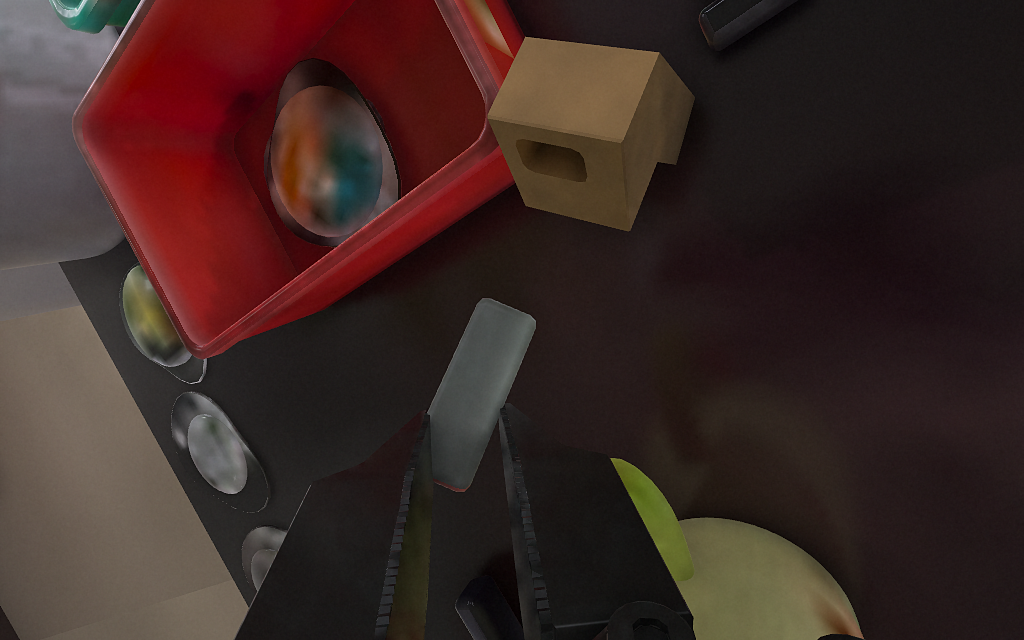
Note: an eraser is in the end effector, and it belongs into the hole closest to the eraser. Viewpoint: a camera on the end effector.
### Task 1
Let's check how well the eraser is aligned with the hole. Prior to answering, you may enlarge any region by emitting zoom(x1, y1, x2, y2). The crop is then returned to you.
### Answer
zoom(230, 60, 780, 610)
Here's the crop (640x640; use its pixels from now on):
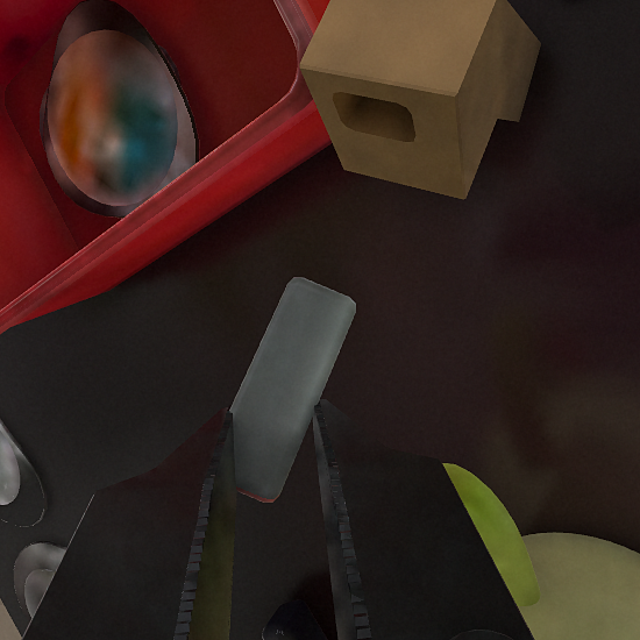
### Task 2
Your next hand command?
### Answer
Swing the eraser's rear end 4° away from the camera, pivoting on its leading end. Twist it 19° counterclockwise, as seen from its rear end. Move the eraser 4.3 mm left and 7.5 mm toward the camera. Then slide it straight in.
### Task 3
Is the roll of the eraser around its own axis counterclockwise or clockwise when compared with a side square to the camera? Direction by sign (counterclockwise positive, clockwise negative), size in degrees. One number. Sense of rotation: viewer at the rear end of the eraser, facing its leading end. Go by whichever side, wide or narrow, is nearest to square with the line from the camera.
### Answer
3
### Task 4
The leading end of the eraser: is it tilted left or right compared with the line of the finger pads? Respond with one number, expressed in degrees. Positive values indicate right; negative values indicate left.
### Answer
27
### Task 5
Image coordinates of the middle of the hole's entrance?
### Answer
[374, 117]
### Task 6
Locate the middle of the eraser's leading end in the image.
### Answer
[325, 291]
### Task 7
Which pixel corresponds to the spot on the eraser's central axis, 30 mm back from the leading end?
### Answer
[254, 454]
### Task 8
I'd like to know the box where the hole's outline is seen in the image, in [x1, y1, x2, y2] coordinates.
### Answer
[332, 91, 416, 142]
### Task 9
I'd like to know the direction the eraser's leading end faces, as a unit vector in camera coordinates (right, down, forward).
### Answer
[0.38, -0.88, 0.28]
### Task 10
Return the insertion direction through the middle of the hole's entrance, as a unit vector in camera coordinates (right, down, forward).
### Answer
[0.39, -0.90, 0.20]
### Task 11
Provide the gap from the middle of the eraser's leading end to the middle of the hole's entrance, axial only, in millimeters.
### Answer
30.0 mm
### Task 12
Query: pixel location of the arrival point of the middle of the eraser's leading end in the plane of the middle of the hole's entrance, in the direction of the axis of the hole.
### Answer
[387, 146]
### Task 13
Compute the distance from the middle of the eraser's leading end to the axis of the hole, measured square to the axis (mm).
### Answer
8.7 mm
